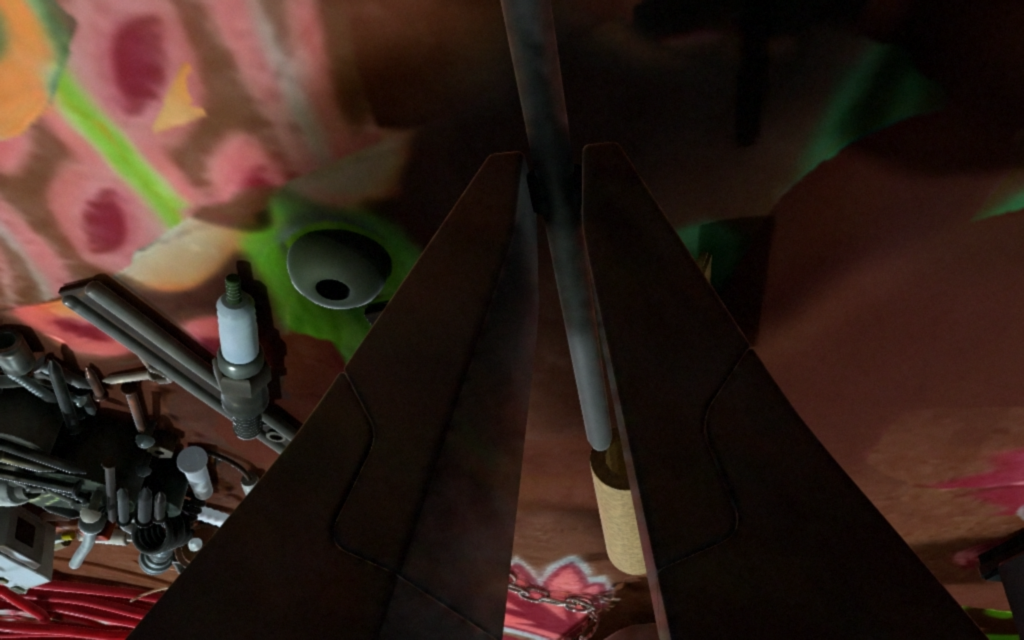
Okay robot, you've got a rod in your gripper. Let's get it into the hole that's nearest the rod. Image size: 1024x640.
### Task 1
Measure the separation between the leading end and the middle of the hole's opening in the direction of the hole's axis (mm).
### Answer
21 mm
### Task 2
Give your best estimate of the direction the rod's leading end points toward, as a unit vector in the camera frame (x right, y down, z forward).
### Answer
[0.17, 0.57, 0.80]
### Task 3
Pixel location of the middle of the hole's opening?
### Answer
(625, 457)
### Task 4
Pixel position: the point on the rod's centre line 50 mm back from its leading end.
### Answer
(573, 279)
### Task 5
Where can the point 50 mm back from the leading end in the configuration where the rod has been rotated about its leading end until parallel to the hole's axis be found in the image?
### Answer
(574, 277)
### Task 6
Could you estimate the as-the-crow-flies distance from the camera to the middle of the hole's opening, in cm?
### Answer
17.1 cm
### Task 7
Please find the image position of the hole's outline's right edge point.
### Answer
(645, 455)
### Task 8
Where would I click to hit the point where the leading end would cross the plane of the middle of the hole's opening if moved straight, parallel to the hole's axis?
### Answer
(608, 492)
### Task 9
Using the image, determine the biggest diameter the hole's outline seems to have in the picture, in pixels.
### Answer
40 px
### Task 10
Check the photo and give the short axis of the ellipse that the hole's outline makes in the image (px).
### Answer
35 px
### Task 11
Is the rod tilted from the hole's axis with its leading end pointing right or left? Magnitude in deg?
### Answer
0°
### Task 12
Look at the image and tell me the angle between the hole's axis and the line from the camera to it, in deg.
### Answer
26°
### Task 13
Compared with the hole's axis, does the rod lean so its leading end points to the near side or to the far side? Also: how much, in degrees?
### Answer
0°
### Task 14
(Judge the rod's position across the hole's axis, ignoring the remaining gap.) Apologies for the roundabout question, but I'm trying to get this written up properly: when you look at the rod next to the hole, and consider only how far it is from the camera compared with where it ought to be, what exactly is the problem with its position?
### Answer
It's too close to the camera
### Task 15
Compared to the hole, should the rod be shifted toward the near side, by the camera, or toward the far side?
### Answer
Toward the far side, 7 mm.
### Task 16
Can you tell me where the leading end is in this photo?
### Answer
(601, 446)
